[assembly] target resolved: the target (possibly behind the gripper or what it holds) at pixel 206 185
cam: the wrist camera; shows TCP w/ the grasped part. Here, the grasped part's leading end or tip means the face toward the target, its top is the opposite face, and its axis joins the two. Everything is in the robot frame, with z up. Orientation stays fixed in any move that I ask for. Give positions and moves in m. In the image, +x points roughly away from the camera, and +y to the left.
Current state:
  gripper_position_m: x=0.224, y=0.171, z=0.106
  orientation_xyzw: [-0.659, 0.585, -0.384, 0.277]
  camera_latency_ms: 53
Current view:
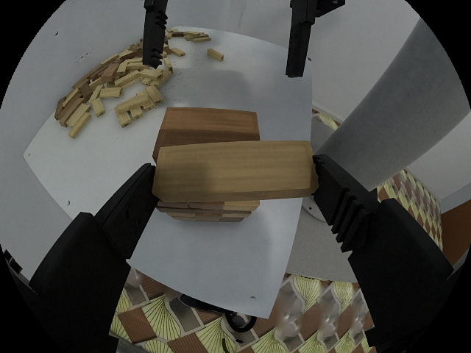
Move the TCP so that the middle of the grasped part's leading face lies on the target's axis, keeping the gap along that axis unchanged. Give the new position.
x=0.231, y=0.185, z=0.106
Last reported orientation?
[-0.659, 0.585, -0.384, 0.277]
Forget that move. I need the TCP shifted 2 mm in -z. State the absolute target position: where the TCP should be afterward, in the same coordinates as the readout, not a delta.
x=0.224, y=0.171, z=0.104
